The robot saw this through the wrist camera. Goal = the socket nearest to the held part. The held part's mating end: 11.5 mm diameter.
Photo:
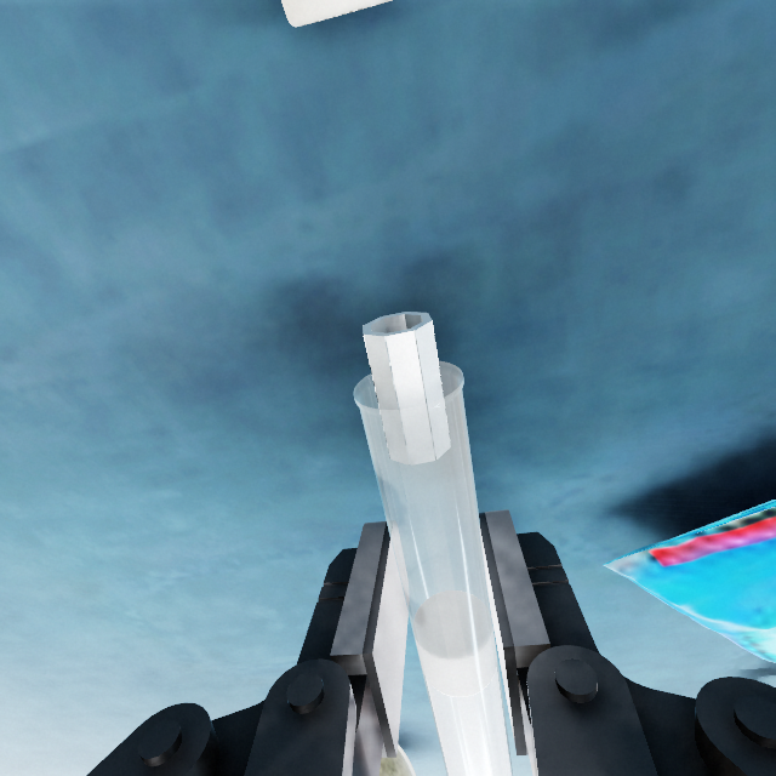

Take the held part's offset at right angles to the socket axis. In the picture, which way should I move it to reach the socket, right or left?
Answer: right
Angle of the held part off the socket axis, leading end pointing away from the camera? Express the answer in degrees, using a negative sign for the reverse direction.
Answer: 14
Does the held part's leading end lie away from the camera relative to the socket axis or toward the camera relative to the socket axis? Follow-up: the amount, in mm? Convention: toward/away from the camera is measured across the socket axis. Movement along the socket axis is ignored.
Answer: Hard to tell from this view: somewhere between 19 mm toward and 7 mm away. A closer look or another angle would help.
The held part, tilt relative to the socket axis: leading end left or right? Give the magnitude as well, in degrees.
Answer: right, 3°
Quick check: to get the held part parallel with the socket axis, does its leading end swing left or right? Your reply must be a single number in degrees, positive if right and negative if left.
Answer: -3
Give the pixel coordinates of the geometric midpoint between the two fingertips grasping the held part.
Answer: [442, 571]
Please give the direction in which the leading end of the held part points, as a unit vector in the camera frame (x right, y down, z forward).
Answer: [-0.18, -0.89, -0.41]
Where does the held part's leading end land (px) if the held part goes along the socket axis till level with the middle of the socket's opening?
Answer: [323, 18]
